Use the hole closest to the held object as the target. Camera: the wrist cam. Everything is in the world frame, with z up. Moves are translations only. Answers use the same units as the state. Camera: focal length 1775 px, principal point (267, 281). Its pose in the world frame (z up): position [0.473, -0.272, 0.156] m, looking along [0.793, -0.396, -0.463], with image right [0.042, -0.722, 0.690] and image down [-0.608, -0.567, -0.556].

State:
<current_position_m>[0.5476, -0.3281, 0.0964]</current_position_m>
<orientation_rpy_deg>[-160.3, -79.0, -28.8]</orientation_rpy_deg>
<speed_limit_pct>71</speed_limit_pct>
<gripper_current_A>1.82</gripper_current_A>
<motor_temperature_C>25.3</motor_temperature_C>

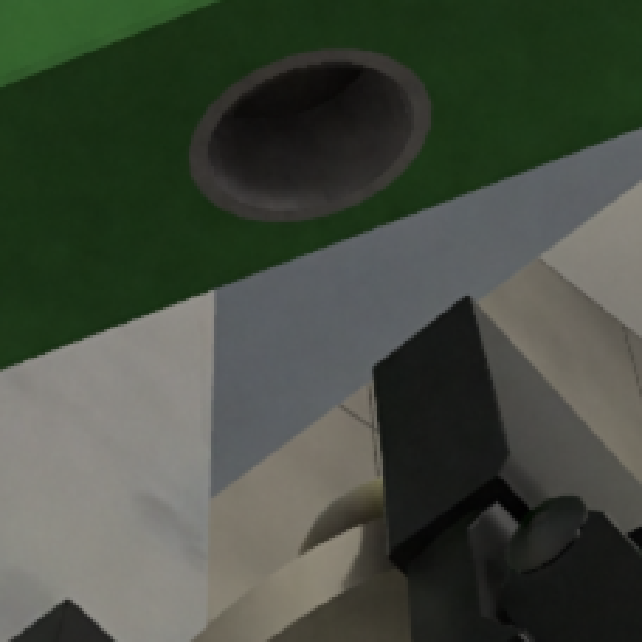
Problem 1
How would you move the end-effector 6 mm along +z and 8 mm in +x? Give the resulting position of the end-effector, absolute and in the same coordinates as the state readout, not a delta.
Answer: [0.5556, -0.3281, 0.1024]

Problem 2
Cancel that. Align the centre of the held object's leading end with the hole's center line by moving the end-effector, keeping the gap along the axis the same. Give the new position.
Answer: [0.5460, -0.3241, 0.1037]
